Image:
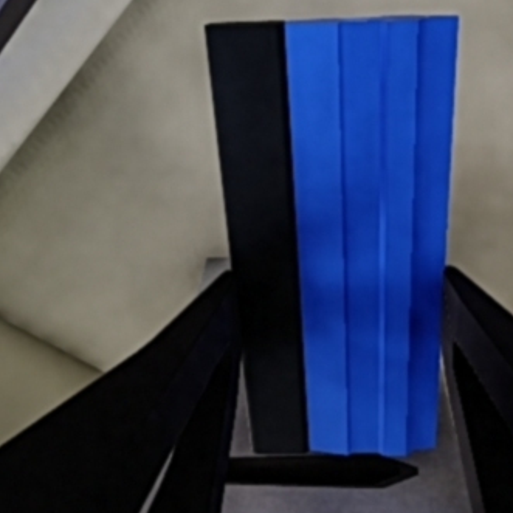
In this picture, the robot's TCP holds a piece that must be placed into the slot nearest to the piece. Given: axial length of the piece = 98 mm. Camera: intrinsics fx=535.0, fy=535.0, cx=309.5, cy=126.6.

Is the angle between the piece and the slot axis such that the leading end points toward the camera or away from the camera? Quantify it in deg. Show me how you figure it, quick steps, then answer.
Leading end at (342, 445)
50 mm back along its center line: (336, 262)
If it were straight, that would be at (339, 283)
The difference has a component of 22.0 px away from the camera
At about 3.64 px/mm, that's 22.0 / 3.64 = 6.0 mm
Its rear end leans asin(6.0 / 50) = 7° that way, so its leading end points toward the camera
Answer: 7° toward
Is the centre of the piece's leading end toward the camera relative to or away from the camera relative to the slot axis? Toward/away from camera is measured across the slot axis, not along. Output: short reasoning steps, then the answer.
Leading end at (342, 445), slot at (309, 470)
Gap along the axis ≈ 11.2 mm
Pushed straight in, it lands at (342, 473)
Its miss has a component of 4.3 px toward the camera
Scale that way ≈ 4.27 px/mm
Offset = 4.3 / 4.27 = 1.0 mm
Answer: Toward
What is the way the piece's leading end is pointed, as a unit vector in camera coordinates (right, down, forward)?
[0.04, 0.94, 0.35]
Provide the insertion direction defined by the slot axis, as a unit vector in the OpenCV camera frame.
[0.04, 0.89, 0.46]
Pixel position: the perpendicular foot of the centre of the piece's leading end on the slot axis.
(308, 442)
